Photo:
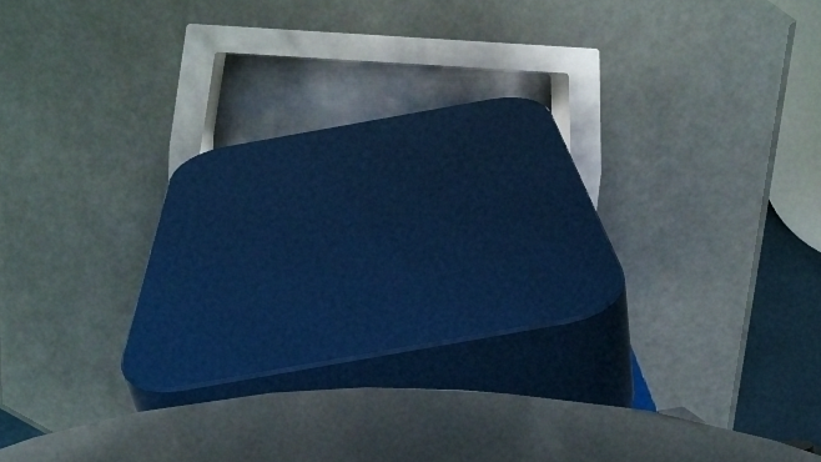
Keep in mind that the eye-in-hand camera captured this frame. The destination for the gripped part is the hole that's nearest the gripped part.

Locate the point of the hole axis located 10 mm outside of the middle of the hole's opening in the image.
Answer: [383, 238]
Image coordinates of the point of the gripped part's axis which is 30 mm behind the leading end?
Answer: [397, 372]
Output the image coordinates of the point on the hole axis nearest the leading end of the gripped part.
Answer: [383, 238]
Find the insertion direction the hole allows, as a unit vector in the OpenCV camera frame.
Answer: [-0.03, -0.24, 0.97]
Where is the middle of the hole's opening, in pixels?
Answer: [382, 220]
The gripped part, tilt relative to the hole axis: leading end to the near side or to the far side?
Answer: near side
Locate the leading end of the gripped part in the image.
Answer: [386, 263]
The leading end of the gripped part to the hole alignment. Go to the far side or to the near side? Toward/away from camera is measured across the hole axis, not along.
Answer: near side
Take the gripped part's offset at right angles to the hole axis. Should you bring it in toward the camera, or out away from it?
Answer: In toward the camera
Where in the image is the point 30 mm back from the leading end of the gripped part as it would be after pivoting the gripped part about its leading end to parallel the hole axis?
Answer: [391, 333]
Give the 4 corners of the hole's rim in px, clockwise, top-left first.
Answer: [200, 50], [582, 74], [549, 376], [194, 359]
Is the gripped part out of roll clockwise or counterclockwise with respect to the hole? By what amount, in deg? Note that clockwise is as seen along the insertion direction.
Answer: counterclockwise, 14°
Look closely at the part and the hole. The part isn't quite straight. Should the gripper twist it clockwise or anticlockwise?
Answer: clockwise
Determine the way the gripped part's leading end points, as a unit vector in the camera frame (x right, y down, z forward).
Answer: [-0.06, -0.45, 0.89]
